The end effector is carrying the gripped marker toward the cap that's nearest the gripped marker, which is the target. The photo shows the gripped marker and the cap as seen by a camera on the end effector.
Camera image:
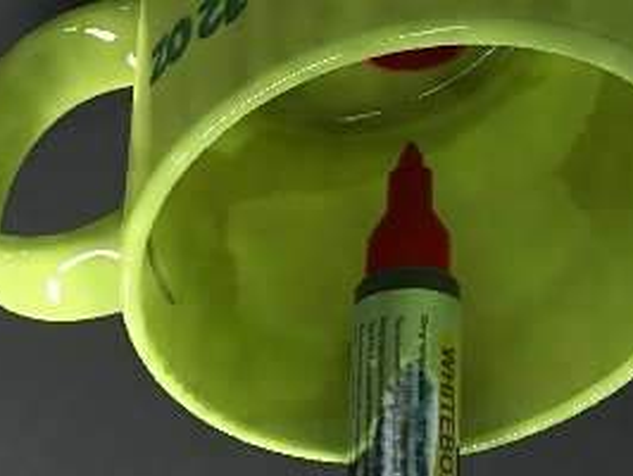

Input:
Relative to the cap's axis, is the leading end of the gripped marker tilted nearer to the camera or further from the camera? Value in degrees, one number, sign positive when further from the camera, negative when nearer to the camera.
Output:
11
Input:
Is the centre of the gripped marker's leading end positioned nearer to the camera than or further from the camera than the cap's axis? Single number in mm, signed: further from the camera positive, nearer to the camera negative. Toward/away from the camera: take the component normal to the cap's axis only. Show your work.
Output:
Leading end at (411, 142), cap at (412, 49)
Gap along the axis ≈ 13.6 mm
Pushed straight in, it lands at (413, 62)
Its miss has a component of 12.8 px further from the camera
Scale that way ≈ 2.68 px/mm
Offset = 12.8 / 2.68 = 4.8 mm
Answer: 4.8
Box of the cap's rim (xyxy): [367, 27, 459, 69]
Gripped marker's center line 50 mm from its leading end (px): (403, 421)
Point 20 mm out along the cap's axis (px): (409, 170)
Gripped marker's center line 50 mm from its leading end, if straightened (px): (404, 432)
